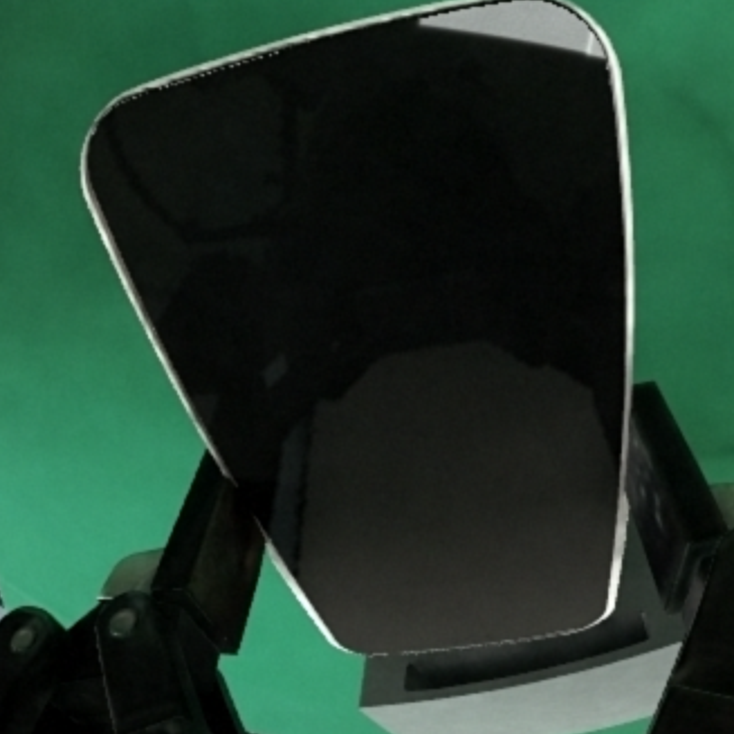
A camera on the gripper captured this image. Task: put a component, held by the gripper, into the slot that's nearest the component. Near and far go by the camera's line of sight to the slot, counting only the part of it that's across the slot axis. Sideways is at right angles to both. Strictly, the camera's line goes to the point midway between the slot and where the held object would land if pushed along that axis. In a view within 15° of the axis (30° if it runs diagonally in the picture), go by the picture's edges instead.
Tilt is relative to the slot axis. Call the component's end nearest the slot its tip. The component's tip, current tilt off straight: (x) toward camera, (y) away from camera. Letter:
y
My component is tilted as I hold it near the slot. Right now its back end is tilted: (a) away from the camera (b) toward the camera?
b
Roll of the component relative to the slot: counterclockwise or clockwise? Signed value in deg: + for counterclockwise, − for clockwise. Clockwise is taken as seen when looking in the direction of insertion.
2
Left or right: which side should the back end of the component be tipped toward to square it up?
Left
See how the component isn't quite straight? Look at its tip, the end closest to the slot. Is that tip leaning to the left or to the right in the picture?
Left
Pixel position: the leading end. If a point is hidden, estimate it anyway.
(474, 634)
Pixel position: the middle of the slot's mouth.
(523, 655)
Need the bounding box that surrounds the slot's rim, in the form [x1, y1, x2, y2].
[403, 605, 652, 693]
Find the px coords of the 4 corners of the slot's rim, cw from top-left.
(406, 660), (643, 605), (652, 639), (403, 693)
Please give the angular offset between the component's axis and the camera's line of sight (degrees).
26
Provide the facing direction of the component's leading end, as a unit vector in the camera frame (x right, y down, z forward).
[0.23, 0.86, 0.45]
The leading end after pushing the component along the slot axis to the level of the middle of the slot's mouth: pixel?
(497, 665)
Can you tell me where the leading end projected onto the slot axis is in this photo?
(501, 624)
